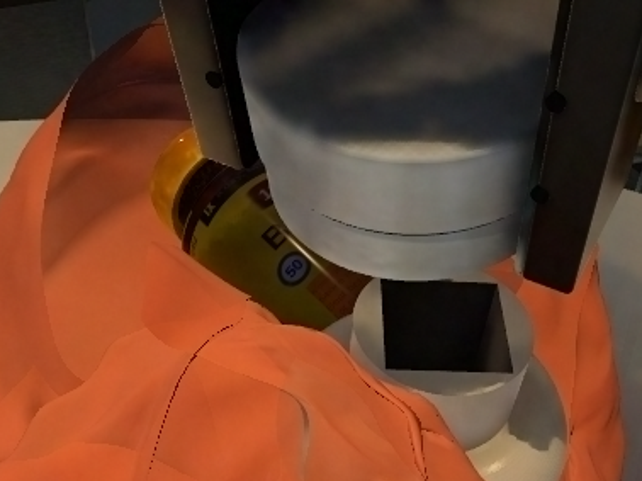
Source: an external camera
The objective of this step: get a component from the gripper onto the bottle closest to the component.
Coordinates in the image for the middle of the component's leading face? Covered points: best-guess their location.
[416, 167]
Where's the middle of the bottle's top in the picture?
[444, 323]
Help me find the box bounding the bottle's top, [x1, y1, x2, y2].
[352, 260, 533, 395]
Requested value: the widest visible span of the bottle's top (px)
184
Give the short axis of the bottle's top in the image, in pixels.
131
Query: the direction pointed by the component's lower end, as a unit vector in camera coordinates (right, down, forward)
[0.01, 0.52, 0.86]
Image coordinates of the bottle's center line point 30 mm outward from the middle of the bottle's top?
[478, 175]
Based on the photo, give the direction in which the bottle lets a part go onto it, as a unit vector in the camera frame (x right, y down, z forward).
[-0.12, 0.60, 0.79]
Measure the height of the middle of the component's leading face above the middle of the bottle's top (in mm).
34
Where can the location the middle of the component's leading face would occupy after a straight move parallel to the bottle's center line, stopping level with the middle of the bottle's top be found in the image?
[390, 341]
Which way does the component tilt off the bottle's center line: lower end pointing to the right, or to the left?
right
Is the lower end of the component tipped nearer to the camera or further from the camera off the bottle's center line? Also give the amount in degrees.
8 degrees further
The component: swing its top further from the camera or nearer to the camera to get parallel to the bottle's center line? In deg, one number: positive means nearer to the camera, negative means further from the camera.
-8
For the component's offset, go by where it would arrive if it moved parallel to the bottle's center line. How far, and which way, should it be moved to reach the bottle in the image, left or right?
8 mm right
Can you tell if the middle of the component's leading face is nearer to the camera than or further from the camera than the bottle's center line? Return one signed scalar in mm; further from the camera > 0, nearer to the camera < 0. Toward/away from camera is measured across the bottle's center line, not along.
-6
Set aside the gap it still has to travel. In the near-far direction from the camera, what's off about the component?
It's too near the camera.
